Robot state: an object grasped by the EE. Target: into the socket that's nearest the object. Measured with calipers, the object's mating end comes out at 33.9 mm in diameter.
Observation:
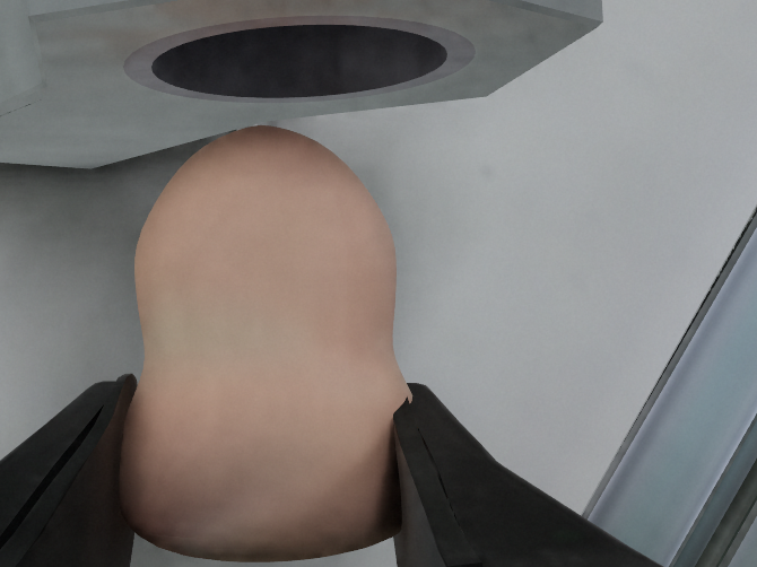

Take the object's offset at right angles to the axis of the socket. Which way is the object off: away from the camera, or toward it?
away

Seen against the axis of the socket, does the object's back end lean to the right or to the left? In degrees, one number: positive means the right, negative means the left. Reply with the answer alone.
0

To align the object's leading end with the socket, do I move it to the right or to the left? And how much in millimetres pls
5.5 mm right

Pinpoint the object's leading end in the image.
[259, 125]

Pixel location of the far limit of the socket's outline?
[298, 97]

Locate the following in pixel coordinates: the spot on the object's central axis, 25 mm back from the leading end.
[268, 314]

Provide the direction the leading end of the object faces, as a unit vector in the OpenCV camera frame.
[-0.05, -1.00, 0.06]

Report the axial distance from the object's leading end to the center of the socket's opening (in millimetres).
6.1

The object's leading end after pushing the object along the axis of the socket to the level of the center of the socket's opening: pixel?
[257, 79]

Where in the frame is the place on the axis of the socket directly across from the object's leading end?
[301, 113]
